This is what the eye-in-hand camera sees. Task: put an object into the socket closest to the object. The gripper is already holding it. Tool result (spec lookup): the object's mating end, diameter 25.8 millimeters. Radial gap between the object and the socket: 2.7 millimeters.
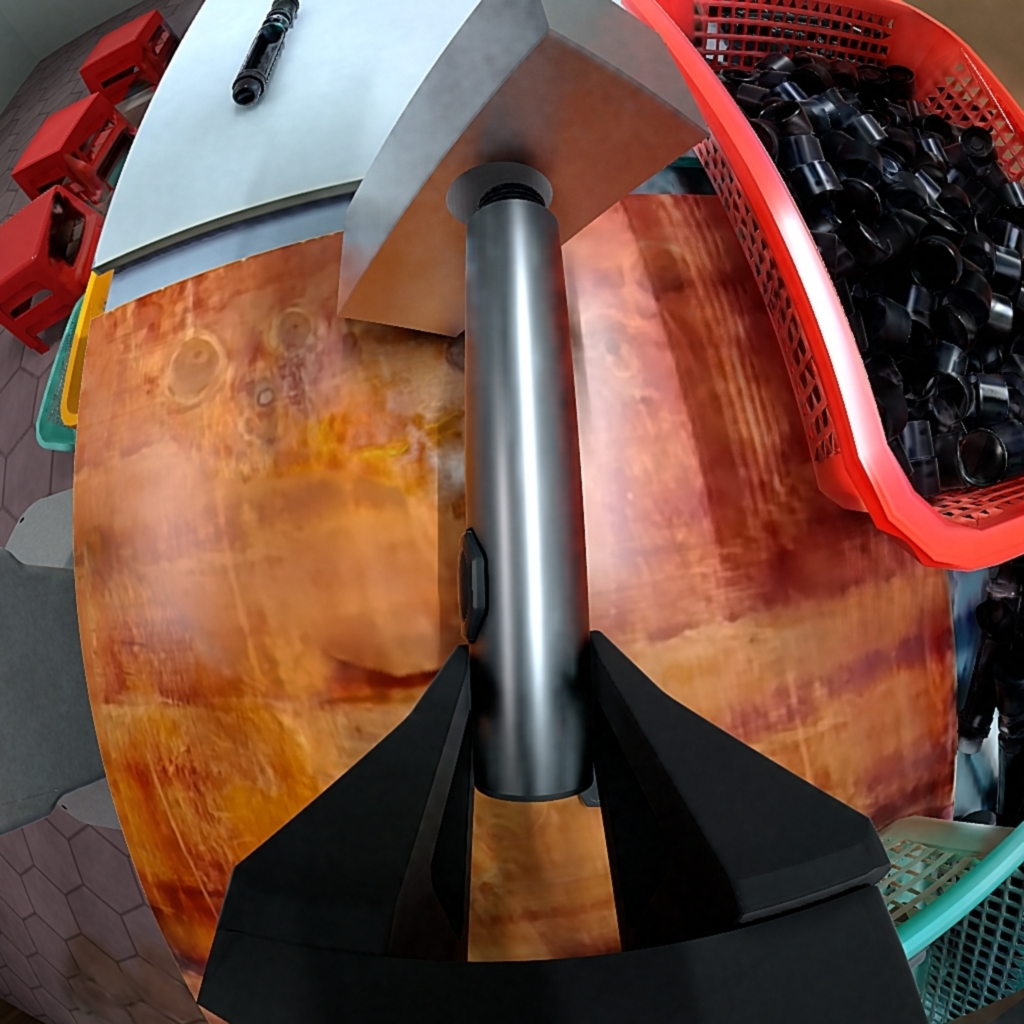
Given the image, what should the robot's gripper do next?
Tilt the object's back end 2° to the right and 3° further from the camera, pivoting on its leading end. Shift the object 3.3 mm to the left. Then push it straight in.
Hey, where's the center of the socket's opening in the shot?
(499, 198)
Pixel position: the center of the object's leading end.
(511, 203)
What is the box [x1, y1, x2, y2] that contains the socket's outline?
[446, 161, 552, 230]
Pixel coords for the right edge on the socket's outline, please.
(552, 194)
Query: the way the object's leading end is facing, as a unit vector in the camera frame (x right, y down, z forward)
[-0.03, -0.98, 0.20]
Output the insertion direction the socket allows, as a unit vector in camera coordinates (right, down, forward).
[-0.08, -0.99, 0.14]
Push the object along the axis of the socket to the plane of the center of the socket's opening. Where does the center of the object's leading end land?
(510, 198)
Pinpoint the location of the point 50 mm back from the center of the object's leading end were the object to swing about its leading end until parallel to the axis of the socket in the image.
(527, 350)
